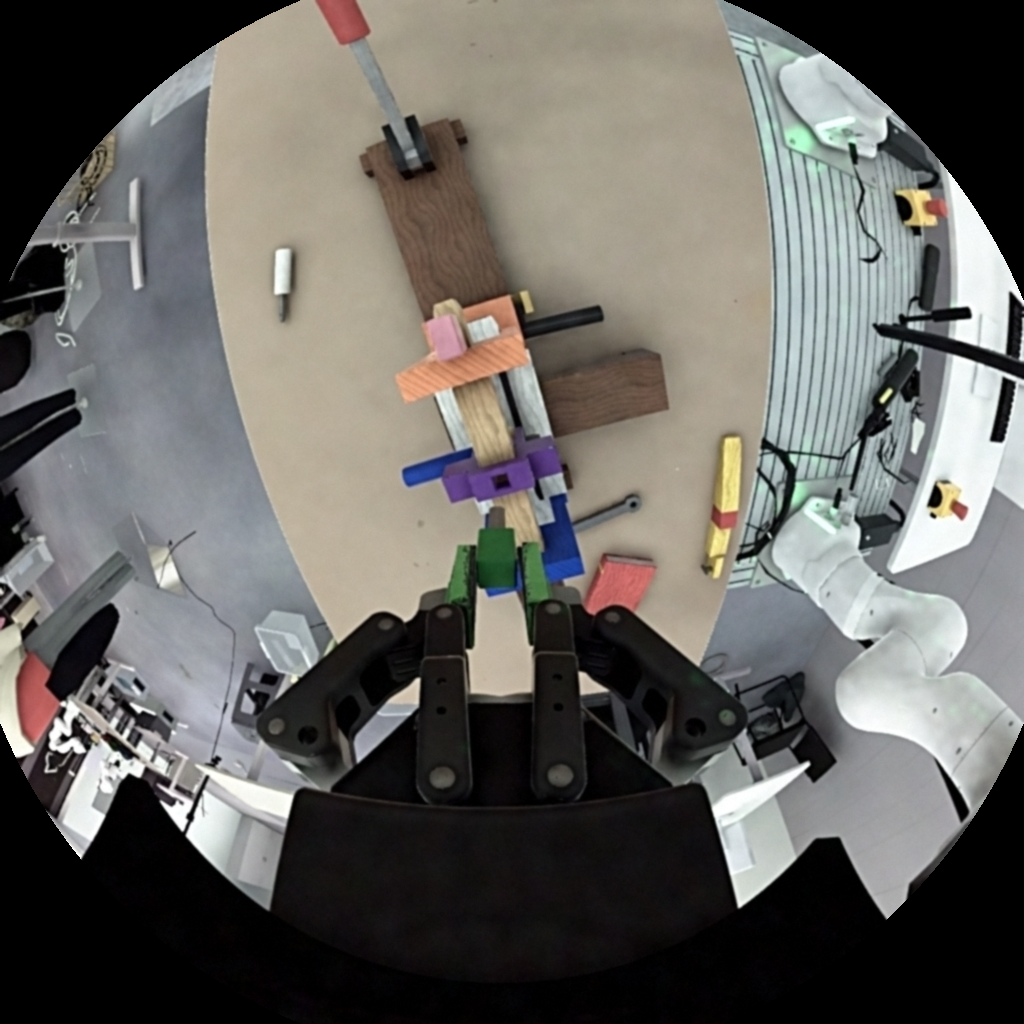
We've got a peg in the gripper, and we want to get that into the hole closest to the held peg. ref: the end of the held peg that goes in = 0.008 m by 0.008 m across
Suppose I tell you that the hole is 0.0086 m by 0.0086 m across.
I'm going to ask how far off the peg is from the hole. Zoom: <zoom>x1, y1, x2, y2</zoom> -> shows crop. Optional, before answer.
<zoom>450, 440, 550, 540</zoom>
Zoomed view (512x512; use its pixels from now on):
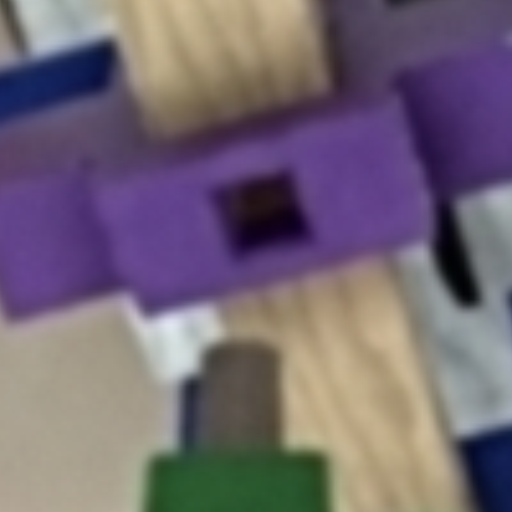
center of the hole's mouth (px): (263, 215)
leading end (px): (241, 360)
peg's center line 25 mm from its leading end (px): (240, 500)
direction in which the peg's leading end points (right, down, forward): [-0.03, -0.50, 0.87]
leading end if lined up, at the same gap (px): (263, 360)
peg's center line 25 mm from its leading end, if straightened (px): (239, 501)
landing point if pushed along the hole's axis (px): (245, 214)
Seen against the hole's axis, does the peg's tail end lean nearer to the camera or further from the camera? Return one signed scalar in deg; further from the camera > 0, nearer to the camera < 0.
0
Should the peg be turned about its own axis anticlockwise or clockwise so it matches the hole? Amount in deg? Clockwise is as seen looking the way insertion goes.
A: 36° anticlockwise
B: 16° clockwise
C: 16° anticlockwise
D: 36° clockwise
C
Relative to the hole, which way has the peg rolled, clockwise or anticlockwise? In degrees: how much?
clockwise, 16°
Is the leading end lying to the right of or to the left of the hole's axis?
left
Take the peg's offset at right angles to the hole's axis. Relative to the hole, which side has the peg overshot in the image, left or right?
Left
